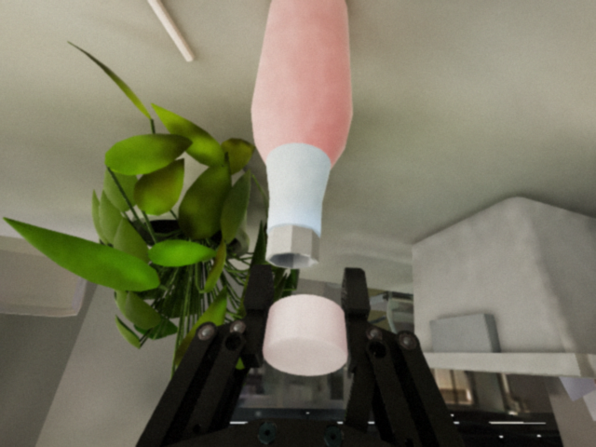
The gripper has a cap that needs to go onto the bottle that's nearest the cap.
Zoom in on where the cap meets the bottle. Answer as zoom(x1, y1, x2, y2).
zoom(200, 170, 410, 380)
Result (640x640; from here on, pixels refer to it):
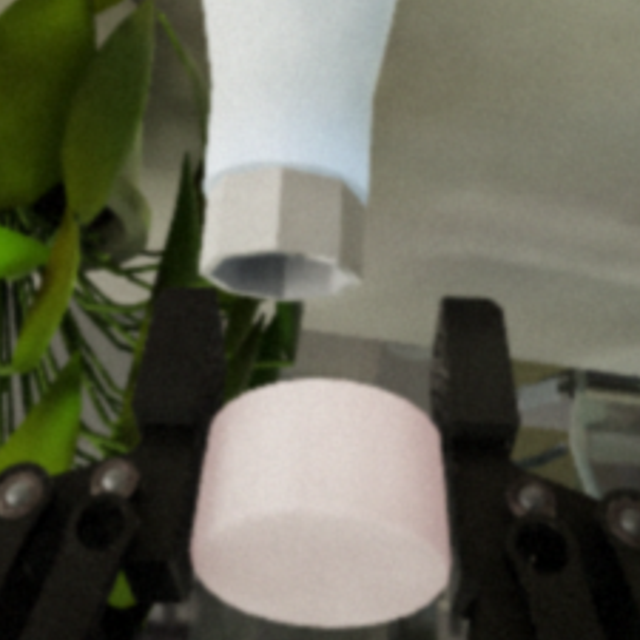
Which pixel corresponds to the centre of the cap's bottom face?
(324, 449)
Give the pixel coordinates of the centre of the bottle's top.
(280, 277)
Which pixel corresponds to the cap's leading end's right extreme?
(441, 457)
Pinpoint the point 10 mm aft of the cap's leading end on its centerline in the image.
(321, 525)
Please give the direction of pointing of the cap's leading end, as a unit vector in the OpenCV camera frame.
[0.06, -0.64, 0.77]
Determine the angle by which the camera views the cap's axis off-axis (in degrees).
59
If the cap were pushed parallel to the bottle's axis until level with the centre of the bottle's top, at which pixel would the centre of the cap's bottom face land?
(331, 259)
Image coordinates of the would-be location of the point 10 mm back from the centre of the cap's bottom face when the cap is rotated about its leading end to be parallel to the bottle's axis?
(320, 534)
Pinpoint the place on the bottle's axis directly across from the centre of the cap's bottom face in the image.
(268, 455)
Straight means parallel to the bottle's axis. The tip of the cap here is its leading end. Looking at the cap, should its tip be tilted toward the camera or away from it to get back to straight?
toward
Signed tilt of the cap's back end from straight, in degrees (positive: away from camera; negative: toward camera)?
-24°
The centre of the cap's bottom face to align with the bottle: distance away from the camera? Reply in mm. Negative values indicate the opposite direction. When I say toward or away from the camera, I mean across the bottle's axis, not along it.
9.1
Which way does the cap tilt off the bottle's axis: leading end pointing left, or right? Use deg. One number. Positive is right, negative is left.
1
